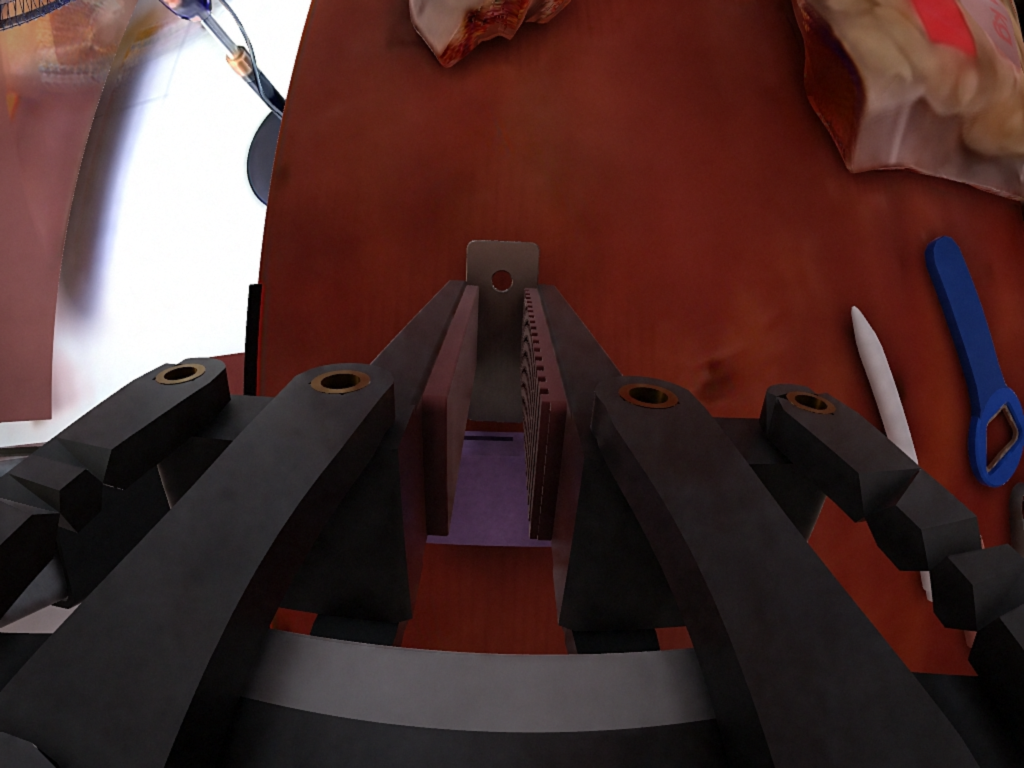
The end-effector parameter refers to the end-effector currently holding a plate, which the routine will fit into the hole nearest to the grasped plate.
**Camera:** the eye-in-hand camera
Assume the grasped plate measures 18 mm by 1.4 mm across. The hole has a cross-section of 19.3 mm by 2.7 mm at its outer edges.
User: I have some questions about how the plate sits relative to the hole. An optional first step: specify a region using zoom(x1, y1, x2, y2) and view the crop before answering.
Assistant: zoom(350, 200, 660, 510)
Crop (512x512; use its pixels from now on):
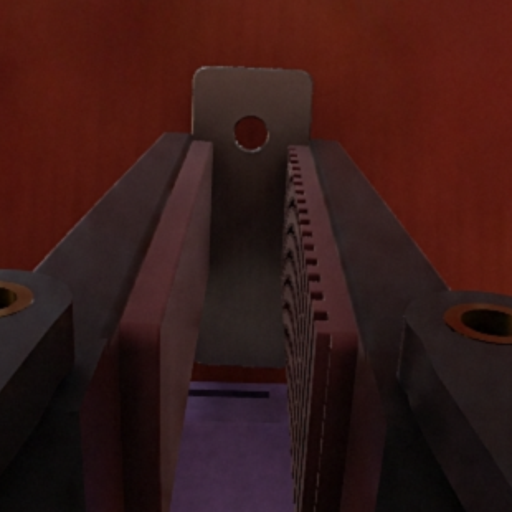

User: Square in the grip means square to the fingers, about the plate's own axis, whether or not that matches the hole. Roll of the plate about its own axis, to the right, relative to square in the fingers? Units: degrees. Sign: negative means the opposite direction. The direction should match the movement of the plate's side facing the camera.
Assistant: -1

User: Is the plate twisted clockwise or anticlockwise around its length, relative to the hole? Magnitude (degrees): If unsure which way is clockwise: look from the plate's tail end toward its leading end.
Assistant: clockwise, 1 deg

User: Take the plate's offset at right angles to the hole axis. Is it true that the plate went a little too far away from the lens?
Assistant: Yes

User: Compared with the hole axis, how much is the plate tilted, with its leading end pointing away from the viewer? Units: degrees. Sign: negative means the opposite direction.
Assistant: 0

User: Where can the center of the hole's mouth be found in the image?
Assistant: (210, 393)

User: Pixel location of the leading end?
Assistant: (241, 365)

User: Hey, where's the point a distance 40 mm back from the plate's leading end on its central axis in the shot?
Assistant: (251, 120)

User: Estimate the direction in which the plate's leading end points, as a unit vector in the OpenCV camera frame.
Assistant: [-0.04, 0.94, 0.32]

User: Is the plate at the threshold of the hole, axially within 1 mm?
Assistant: no

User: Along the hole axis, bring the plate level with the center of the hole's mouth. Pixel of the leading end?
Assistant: (241, 386)

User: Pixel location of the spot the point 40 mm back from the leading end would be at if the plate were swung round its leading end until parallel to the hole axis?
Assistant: (247, 120)
